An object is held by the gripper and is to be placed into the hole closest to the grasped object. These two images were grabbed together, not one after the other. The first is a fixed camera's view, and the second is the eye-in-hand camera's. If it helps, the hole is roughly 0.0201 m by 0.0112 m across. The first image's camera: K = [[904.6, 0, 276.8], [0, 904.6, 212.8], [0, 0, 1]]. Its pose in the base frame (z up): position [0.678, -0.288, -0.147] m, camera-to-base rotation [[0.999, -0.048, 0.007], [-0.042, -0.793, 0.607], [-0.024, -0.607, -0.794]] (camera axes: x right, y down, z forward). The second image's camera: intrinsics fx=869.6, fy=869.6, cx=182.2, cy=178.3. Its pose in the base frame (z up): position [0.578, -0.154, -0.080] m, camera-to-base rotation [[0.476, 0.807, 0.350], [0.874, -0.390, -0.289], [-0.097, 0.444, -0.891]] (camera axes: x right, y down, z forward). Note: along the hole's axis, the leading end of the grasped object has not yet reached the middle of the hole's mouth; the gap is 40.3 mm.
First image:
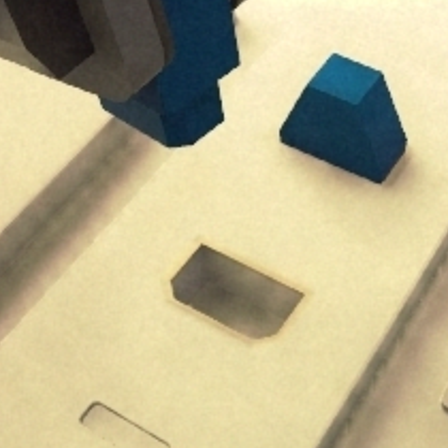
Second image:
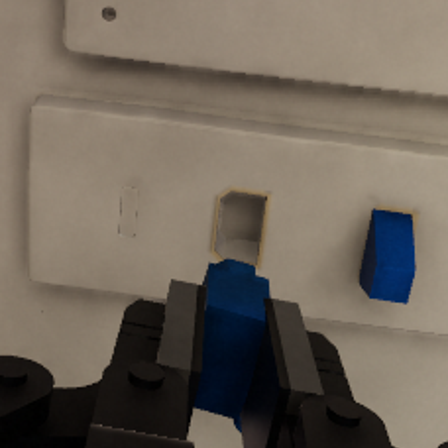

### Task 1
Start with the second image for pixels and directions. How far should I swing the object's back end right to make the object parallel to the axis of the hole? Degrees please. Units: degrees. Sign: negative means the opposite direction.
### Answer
-2
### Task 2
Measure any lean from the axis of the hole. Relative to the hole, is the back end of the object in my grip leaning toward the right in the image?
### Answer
Yes
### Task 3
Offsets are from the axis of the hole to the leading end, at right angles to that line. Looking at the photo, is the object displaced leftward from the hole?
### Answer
Yes
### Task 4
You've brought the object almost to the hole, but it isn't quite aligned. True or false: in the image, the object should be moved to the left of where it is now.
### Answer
False
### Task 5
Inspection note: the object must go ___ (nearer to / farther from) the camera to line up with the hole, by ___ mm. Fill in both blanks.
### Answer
Farther from, 7.0 mm
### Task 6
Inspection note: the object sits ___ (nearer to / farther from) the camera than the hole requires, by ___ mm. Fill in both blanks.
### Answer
Nearer to, 7.0 mm
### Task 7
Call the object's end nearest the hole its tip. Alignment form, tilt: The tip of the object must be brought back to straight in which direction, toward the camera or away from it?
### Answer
The tip must be brought back 7° toward the camera.
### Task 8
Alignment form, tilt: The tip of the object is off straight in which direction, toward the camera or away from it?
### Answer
The tip is off straight by 7° away from the camera.
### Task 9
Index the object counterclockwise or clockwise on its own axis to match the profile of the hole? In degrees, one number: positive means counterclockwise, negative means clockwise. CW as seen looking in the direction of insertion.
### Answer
11
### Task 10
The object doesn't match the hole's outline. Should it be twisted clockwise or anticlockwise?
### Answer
anticlockwise
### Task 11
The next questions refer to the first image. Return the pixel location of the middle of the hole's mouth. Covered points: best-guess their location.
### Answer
(233, 292)
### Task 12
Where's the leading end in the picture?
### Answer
(157, 111)
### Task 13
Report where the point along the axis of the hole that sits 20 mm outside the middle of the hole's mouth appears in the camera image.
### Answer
(224, 217)
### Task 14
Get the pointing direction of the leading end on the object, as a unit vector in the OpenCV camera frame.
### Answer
[0.10, 0.67, 0.73]
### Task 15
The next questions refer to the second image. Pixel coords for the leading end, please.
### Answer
(224, 295)
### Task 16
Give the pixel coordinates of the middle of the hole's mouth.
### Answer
(239, 228)
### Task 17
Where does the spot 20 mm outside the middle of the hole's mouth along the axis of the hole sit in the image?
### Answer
(236, 271)
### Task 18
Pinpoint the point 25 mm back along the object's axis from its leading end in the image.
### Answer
(223, 360)
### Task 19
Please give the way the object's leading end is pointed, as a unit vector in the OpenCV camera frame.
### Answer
[0.05, -0.34, 0.94]
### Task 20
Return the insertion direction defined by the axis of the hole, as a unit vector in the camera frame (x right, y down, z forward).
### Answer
[0.10, -0.44, 0.89]
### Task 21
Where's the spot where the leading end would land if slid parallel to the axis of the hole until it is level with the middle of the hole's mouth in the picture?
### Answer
(233, 203)
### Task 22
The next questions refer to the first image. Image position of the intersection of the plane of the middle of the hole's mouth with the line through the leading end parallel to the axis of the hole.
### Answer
(189, 285)
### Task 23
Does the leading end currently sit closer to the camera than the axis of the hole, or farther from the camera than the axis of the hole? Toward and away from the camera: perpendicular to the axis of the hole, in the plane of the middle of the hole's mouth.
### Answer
farther
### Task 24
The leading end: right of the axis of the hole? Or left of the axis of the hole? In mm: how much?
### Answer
left, 6.7 mm
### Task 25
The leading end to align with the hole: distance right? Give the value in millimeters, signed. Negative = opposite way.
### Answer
6.7
